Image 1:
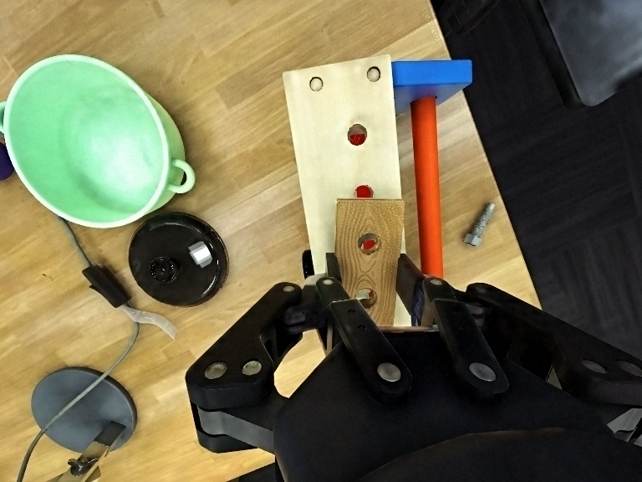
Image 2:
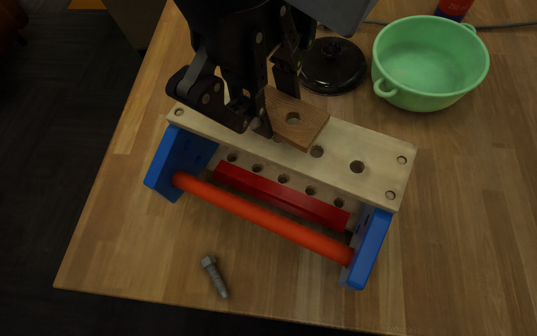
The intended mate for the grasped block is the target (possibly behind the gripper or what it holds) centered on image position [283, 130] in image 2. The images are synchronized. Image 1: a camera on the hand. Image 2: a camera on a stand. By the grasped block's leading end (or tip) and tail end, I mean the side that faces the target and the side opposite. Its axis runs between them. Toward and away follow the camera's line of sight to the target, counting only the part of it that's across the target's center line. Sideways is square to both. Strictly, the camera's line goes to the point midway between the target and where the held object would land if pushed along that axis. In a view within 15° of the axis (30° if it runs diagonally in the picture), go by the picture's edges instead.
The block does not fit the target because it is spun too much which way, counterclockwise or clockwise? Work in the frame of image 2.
clockwise
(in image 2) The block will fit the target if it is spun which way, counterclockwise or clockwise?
counterclockwise
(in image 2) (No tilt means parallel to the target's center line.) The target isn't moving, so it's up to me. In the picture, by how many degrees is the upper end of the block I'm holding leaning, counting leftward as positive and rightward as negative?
2.7°
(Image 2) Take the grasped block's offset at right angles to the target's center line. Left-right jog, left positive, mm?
-4.9 mm
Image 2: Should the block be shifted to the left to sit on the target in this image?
No
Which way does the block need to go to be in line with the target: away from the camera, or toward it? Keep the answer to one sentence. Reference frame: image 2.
It needs to go toward the camera.
